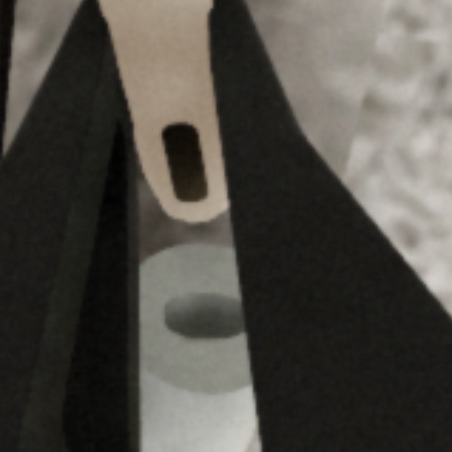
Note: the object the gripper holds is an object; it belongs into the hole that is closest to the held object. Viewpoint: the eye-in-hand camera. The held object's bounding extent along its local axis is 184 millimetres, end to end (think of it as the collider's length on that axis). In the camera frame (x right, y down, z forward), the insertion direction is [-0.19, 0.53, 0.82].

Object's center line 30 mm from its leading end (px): [172, 80]
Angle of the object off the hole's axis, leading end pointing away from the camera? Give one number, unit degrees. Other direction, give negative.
4
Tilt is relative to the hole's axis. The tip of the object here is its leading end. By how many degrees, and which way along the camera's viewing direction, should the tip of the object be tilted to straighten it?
4° toward the camera
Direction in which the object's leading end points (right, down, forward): [0.04, 0.51, 0.86]
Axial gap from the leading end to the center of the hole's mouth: 25 mm
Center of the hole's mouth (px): [206, 315]
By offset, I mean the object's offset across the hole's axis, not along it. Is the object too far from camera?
Yes
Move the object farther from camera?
No
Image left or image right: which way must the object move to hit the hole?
Image right
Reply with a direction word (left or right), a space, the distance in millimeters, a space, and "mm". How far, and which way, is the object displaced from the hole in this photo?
left 5 mm
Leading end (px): [198, 213]
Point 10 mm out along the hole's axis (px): [215, 284]
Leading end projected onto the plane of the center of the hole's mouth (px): [177, 300]
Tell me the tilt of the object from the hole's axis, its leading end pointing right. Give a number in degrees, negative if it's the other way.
13
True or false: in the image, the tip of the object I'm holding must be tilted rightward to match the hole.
False
